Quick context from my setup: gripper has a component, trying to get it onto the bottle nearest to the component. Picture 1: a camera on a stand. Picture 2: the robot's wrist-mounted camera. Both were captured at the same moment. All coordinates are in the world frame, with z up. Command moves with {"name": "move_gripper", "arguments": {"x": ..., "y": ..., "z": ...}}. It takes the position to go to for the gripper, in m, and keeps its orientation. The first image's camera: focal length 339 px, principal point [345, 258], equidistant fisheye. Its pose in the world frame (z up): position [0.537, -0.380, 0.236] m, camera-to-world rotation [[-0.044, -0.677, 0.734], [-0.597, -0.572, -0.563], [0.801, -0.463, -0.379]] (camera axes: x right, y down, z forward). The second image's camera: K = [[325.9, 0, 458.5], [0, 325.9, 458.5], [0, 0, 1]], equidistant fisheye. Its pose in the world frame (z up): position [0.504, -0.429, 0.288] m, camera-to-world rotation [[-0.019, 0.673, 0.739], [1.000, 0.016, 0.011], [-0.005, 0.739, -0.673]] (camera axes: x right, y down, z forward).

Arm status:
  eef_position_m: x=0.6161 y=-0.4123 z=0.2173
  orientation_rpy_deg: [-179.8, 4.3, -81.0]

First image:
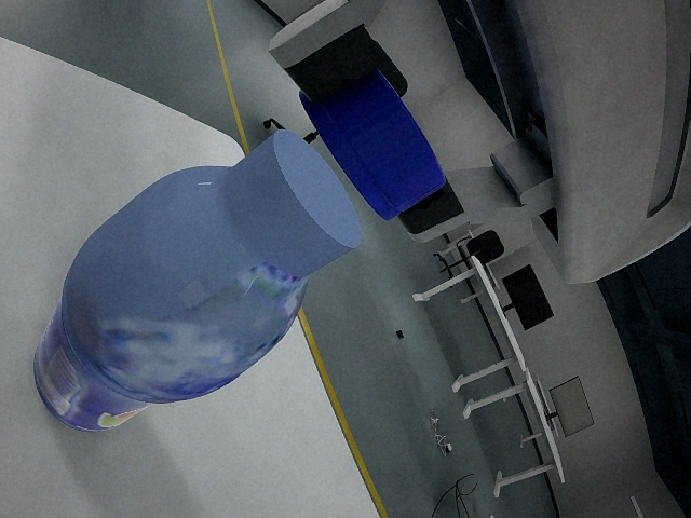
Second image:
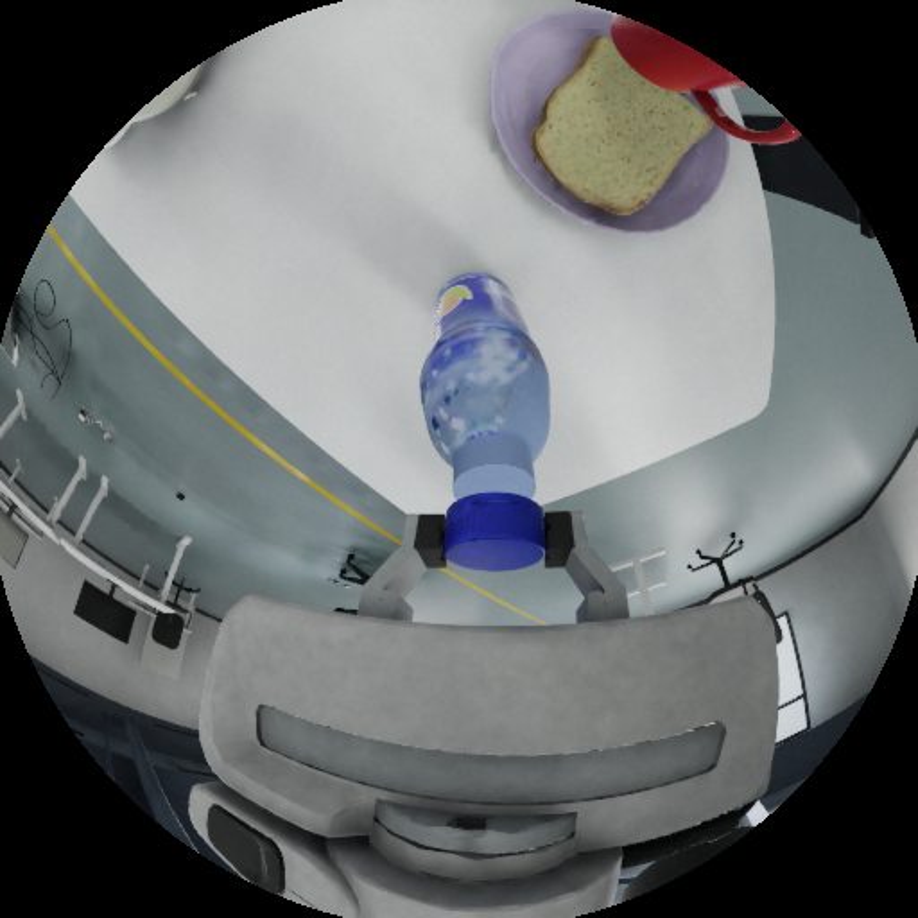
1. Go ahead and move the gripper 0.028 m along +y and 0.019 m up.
{"name": "move_gripper", "arguments": {"x": 0.6161, "y": -0.3843, "z": 0.2363}}
